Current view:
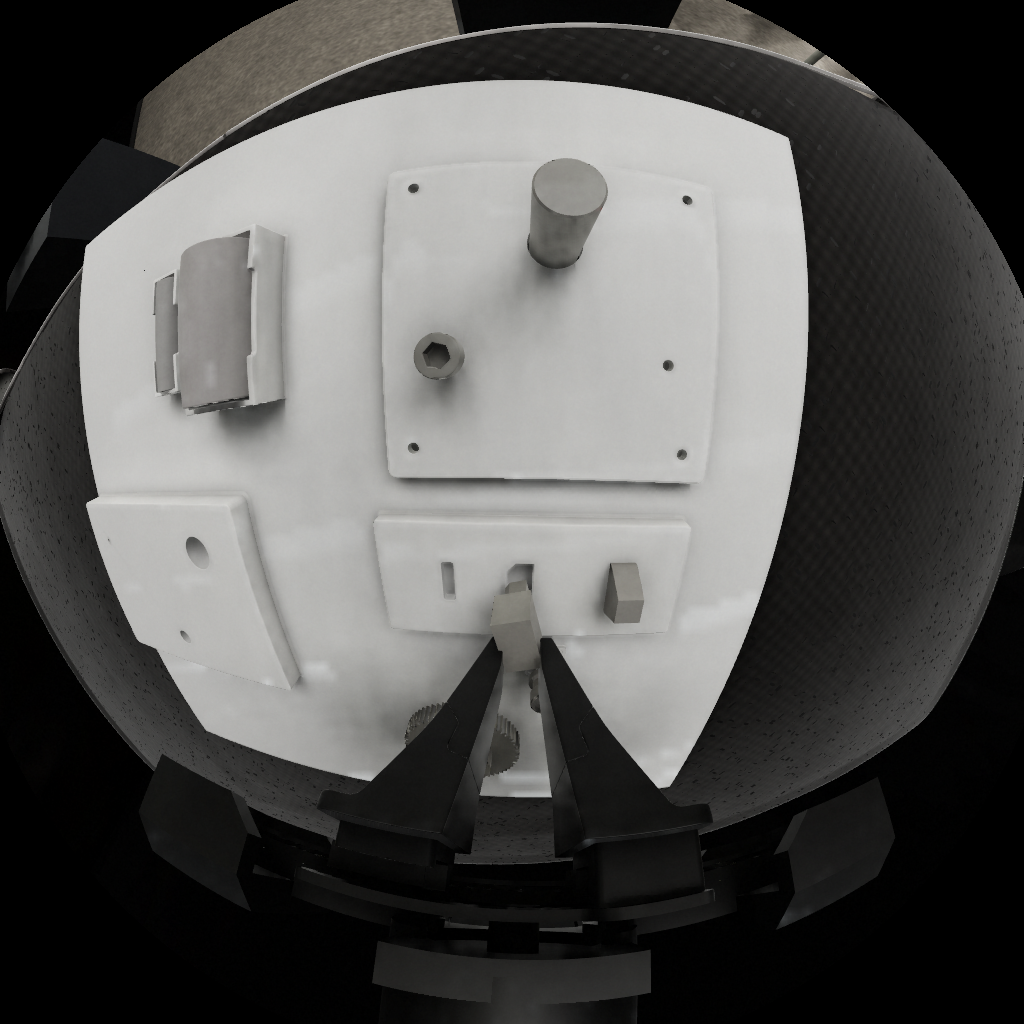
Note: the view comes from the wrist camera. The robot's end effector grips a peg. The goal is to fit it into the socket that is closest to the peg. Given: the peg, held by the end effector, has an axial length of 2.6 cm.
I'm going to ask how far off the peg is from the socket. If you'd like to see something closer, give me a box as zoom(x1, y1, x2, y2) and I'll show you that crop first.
zoom(460, 540, 590, 670)
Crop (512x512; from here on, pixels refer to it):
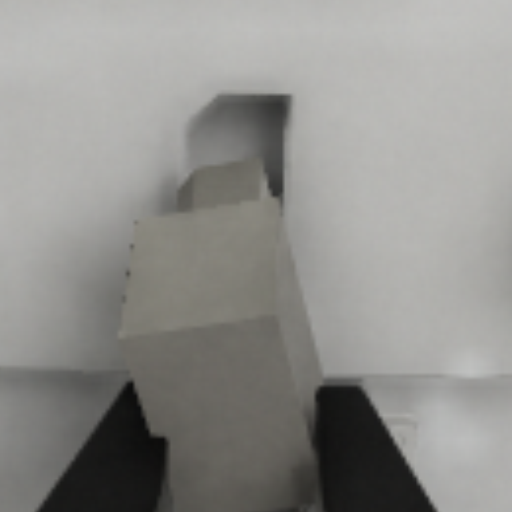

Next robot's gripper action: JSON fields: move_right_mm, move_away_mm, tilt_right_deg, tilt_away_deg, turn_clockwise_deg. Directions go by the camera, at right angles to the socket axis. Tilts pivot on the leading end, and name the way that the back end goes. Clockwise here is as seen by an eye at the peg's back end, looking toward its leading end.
{"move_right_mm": -0.3, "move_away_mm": -3.7, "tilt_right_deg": 1, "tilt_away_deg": -2, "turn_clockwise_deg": 0}

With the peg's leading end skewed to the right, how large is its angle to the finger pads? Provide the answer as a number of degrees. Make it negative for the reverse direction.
0
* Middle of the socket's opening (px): (234, 181)
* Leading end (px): (236, 236)
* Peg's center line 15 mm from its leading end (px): (231, 339)
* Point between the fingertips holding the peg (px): (259, 403)
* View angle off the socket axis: 32°
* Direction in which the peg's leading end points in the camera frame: [0.05, -0.39, 0.92]
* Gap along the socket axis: 0.39 cm
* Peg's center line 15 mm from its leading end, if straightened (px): (234, 335)
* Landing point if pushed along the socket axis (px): (236, 214)
